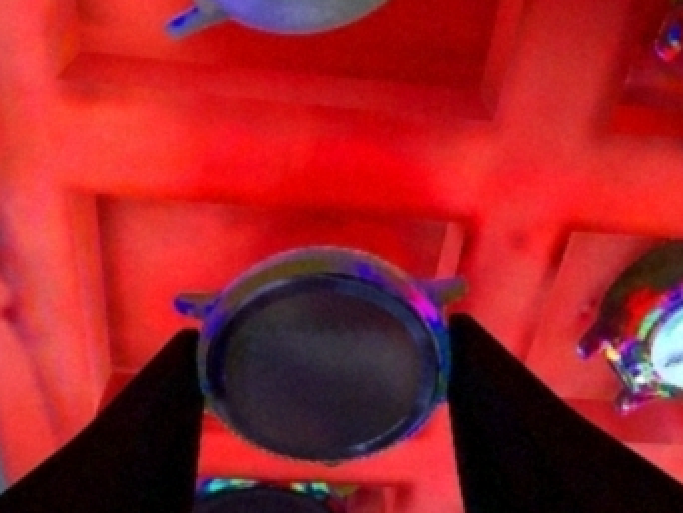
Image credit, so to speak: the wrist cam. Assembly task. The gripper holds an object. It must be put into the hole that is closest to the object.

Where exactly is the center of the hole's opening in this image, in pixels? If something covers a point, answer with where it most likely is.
x=263, y=327
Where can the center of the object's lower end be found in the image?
x=325, y=333
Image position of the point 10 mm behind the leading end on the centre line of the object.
x=324, y=370
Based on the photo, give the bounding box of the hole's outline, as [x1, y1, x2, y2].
[64, 189, 468, 432]
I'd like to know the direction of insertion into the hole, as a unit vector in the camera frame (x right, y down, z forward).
[-0.02, -0.51, 0.86]
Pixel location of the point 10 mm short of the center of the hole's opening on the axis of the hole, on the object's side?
x=258, y=368
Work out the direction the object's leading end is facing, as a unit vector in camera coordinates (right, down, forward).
[-0.02, -0.38, 0.92]
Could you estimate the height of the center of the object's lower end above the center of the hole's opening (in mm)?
6 mm
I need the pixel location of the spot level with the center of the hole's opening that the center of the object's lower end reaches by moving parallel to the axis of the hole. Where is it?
x=325, y=311
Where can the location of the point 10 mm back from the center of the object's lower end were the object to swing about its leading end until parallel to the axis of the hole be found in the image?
x=324, y=377
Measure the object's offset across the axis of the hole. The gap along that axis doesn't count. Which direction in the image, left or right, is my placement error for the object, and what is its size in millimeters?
Right, 12 mm
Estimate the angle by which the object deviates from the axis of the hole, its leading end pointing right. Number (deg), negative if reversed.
1
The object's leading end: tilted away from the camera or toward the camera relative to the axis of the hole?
away
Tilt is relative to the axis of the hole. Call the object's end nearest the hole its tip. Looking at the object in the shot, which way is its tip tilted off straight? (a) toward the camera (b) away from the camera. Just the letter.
b
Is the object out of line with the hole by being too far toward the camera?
Yes
